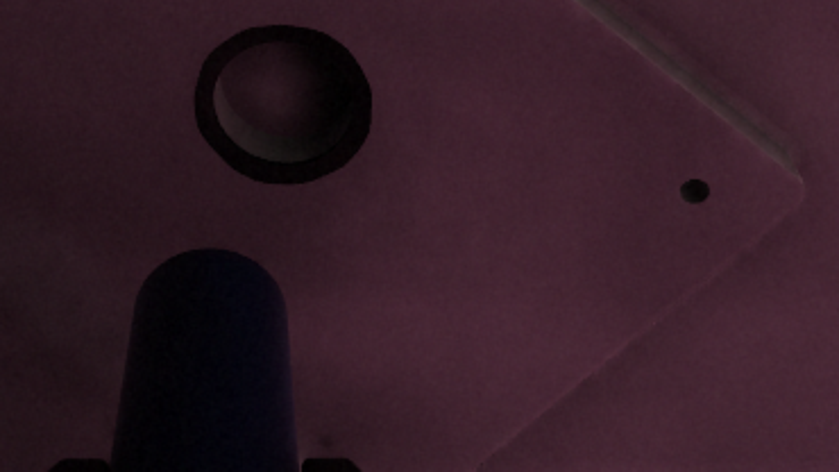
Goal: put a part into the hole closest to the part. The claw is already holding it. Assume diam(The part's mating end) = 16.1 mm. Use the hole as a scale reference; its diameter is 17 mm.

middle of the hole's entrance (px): (282, 105)
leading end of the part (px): (210, 316)
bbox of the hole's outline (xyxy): [212, 42, 352, 165]
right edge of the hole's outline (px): (351, 119)
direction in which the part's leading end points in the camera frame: [0.02, -0.25, 0.97]
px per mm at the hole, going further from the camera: 7.2
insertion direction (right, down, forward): [0.14, -0.38, 0.91]
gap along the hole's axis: 29 mm
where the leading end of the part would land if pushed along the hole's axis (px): (241, 169)
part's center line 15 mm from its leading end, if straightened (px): (188, 416)
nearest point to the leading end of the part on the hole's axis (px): (258, 243)
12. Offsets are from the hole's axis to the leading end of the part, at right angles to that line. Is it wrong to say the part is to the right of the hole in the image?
Yes
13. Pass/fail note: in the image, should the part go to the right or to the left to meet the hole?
To the right
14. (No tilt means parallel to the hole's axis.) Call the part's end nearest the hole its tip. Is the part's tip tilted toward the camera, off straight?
No.
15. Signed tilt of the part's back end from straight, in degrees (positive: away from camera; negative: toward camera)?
-9.2°
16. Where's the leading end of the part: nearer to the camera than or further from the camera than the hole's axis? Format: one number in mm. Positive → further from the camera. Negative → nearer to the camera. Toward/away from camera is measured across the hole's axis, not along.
10
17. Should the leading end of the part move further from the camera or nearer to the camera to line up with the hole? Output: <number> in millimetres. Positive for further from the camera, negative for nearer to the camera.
-10
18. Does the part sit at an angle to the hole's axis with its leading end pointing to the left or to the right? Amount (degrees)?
left, 5.3°
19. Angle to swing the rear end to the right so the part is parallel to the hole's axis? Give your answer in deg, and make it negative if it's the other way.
-5.3
